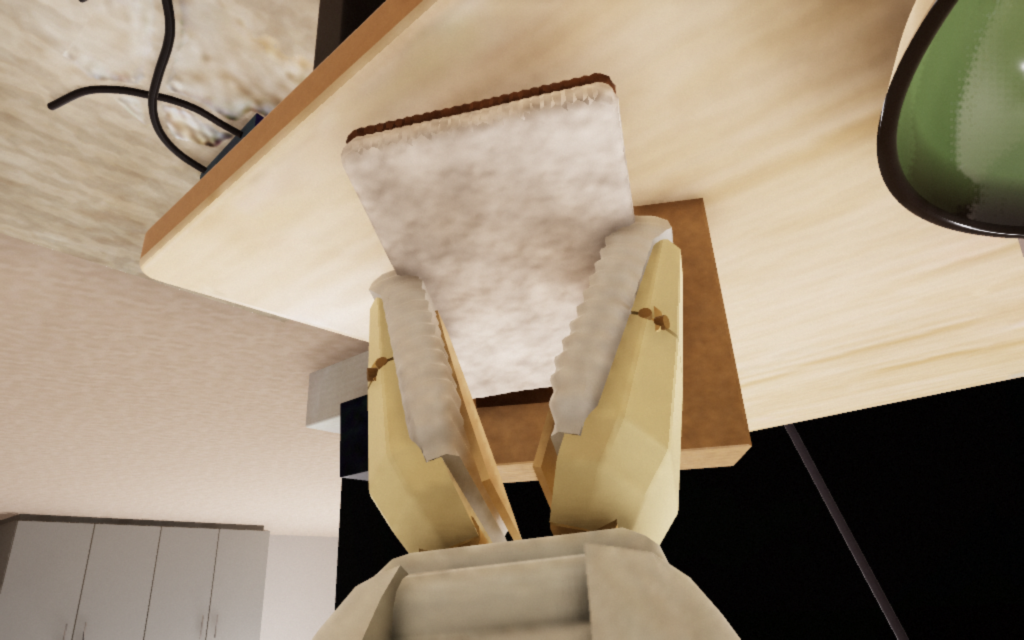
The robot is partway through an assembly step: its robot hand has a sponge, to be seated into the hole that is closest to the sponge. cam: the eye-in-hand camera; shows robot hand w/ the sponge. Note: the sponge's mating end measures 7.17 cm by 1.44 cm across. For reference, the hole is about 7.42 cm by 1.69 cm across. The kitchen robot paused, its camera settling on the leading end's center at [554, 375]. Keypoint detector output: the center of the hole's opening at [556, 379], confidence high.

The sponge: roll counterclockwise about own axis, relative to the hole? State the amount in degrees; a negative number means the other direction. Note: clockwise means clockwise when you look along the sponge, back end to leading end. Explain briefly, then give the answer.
Across its leading end, its midline runs from [463, 389] to [649, 360]
Matched to the hole, that would run from [464, 387] to [649, 362]
So it's rolled about 1° counterclockwise
Answer: 1
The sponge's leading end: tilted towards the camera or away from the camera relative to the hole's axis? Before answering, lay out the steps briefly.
If it were straight, the sponge would be seen about 19° from end-on
It's seen about 41° from end-on
Its back end leans 41 - 19 = 22° away from the camera, so its leading end points towards the camera
Answer: towards
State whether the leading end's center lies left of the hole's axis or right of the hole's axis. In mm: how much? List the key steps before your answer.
Leading end at [554, 375], hole at [556, 379]
Gap along the axis ≈ 4.3 mm
Pushed straight in, it lands at [555, 379]
Its miss has a component of 0.8 px left
Scale that way ≈ 2.71 px/mm
Offset = 0.8 / 2.71 = 0.3 mm
Answer: left, 0.3 mm
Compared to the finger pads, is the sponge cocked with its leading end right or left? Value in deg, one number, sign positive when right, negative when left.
0
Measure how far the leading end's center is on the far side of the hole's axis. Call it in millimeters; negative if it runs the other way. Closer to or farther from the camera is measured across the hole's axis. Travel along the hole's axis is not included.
0.2
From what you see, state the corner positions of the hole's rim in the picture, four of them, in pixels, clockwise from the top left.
[457, 367], [654, 347], [661, 392], [458, 410]
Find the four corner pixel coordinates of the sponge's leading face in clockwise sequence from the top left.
[465, 376], [646, 346], [652, 374], [463, 403]
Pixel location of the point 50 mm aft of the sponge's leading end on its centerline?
[522, 274]
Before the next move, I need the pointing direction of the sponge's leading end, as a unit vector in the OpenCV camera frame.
[0.24, 0.68, 0.69]
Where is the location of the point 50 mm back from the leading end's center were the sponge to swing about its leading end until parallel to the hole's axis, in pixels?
[538, 323]
